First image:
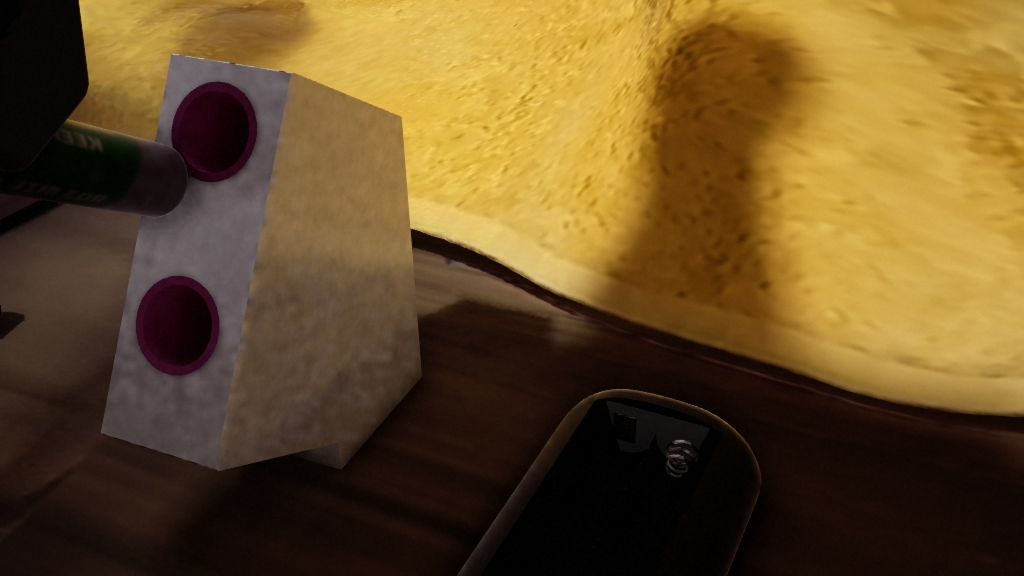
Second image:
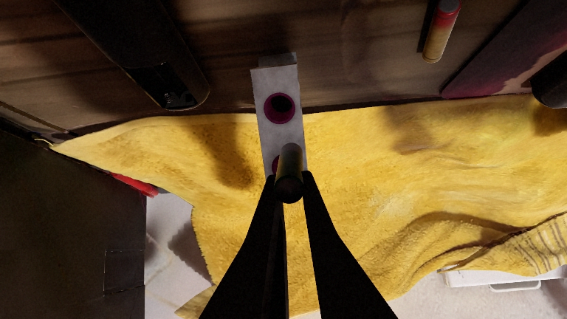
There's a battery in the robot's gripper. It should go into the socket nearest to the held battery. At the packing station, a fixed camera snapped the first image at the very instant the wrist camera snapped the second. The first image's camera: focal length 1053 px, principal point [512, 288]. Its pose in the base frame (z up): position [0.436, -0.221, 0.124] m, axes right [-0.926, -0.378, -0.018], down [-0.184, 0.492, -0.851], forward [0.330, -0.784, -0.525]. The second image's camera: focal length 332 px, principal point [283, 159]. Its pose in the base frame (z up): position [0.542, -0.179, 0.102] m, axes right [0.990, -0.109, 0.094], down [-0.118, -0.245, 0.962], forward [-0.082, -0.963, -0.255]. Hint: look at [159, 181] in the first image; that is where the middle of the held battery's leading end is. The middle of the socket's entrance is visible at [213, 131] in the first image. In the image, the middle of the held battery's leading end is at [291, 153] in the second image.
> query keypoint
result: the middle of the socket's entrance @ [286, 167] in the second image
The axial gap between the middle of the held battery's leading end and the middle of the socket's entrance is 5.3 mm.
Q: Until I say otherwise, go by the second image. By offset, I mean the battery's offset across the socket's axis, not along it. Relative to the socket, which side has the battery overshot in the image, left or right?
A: Right
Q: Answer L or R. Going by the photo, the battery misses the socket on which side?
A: R
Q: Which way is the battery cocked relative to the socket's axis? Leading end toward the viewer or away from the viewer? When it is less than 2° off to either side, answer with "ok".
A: ok
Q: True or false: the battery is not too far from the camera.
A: True
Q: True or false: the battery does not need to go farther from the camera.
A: False
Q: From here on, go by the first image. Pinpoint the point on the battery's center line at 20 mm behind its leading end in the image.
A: [53, 159]
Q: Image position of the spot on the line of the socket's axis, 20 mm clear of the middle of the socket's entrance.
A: [117, 105]
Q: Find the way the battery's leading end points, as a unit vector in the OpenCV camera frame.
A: [0.33, 0.04, 0.94]
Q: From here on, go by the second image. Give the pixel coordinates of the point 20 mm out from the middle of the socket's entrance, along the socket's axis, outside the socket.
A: [284, 182]
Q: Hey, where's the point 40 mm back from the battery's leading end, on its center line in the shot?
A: [289, 186]
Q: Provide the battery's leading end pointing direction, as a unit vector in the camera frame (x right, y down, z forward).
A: [0.04, -0.31, 0.95]
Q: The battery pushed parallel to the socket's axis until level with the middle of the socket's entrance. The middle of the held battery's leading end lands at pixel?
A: [291, 149]
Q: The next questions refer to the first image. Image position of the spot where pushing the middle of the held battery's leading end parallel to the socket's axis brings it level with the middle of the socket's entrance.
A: [183, 185]
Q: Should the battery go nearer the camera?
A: Yes
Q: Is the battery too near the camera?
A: No
